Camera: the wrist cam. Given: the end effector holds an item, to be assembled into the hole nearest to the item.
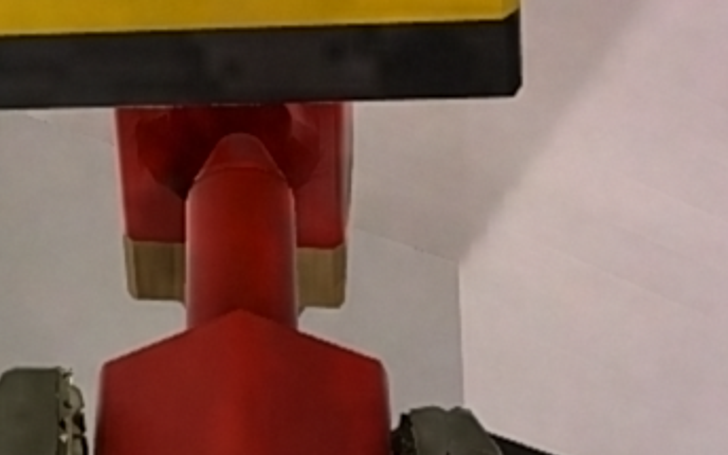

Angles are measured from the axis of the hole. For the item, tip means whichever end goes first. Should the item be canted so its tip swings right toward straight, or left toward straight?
Right
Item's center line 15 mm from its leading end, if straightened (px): (221, 313)
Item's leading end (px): (239, 147)
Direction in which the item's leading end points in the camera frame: [0.05, -0.68, 0.73]
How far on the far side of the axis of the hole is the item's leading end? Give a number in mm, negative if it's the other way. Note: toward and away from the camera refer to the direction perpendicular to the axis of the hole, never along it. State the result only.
-1.9
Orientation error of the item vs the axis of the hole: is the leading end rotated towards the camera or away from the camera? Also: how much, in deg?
Towards, 0.4°
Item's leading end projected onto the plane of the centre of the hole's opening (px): (242, 124)
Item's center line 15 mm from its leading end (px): (241, 316)
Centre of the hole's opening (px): (227, 143)
